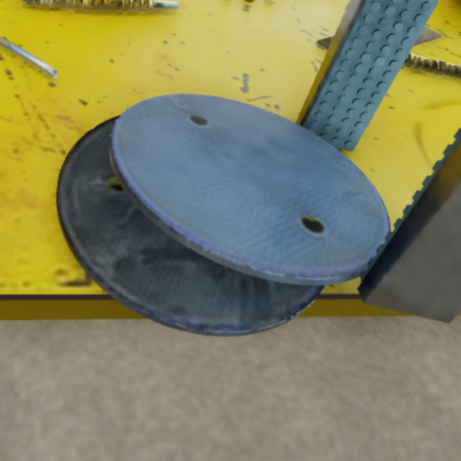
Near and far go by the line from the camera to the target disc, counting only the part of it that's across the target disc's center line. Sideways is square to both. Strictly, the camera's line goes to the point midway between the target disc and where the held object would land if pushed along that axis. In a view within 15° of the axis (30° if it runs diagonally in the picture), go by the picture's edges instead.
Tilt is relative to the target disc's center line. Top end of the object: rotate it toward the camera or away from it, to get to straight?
Toward
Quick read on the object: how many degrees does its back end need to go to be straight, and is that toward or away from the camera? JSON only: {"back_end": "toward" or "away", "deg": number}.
{"back_end": "toward", "deg": 10.1}
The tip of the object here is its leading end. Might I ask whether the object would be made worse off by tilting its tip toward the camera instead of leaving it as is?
Yes
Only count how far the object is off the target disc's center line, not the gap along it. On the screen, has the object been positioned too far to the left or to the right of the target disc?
It has been positioned too far to the right.
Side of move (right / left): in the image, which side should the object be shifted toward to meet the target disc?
Left
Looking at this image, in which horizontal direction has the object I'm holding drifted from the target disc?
To the right.
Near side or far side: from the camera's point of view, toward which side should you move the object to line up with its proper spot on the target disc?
Near side
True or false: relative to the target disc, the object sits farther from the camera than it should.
True
